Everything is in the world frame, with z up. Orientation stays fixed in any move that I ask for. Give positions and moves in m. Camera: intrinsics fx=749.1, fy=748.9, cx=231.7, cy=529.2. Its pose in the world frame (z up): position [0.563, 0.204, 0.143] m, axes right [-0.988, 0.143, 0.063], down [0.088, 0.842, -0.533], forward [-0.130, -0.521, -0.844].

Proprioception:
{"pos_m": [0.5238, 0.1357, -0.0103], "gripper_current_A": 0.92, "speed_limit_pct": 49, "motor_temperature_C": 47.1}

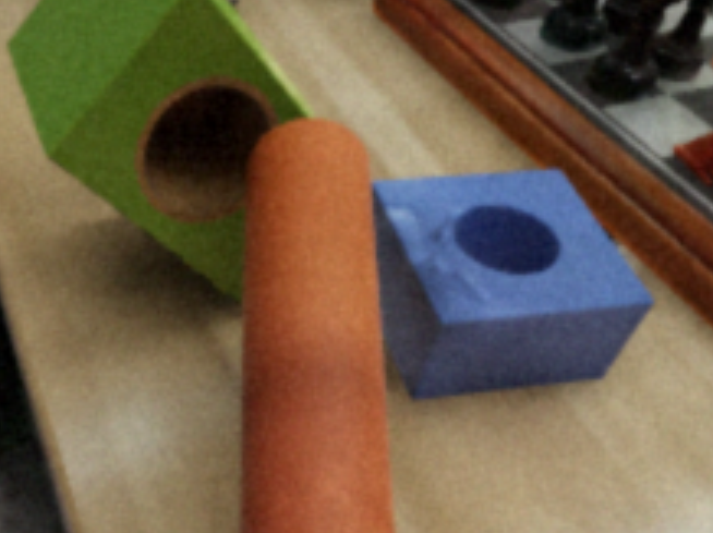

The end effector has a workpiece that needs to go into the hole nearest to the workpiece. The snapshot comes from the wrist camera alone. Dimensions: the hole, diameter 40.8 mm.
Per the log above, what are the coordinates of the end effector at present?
[0.5238, 0.1357, -0.0103]
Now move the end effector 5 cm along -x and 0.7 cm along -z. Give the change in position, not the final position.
[-0.0500, 0.0000, -0.0070]
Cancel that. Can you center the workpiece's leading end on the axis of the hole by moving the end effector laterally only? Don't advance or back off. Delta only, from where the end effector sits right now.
[0.0249, 0.0047, -0.0012]
